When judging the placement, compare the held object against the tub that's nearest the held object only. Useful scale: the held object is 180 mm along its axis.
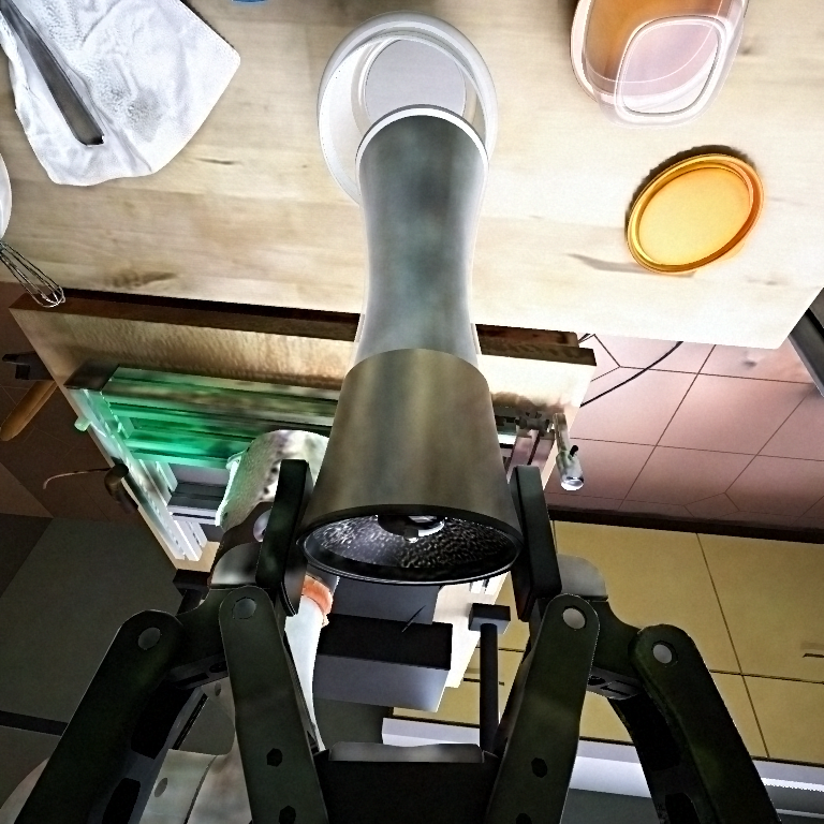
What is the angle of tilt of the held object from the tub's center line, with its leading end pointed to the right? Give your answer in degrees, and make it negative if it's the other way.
-6

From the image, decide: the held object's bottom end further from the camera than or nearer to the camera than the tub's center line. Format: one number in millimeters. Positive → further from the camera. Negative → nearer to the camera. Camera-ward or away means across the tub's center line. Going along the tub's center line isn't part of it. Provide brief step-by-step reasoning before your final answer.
Leading end at (421, 173), tub at (402, 140)
Gap along the axis ≈ 28.1 mm
Pushed straight in, it lands at (426, 150)
Its miss has a component of 2.1 px further from the camera
Scale that way ≈ 2.1 px/mm
Offset = 2.1 / 2.1 = 1.0 mm
So: 1.0

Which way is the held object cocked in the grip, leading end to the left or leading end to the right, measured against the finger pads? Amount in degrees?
1° right

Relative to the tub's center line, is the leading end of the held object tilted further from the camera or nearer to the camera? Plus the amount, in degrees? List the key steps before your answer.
Leading end at (421, 173)
50 mm back along its center line: (419, 243)
If it were straight, that would be at (411, 224)
The difference has a component of 16.8 px further from the camera
At about 2.29 px/mm, that's 16.8 / 2.29 = 7.3 mm
Its rear end leans asin(7.3 / 50) = 8° that way, so its leading end points nearer to the camera
So: 8° nearer

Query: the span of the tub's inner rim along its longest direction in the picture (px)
181

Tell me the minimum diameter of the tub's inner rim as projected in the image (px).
162

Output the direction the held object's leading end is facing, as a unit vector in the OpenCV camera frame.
[0.03, -0.84, 0.55]
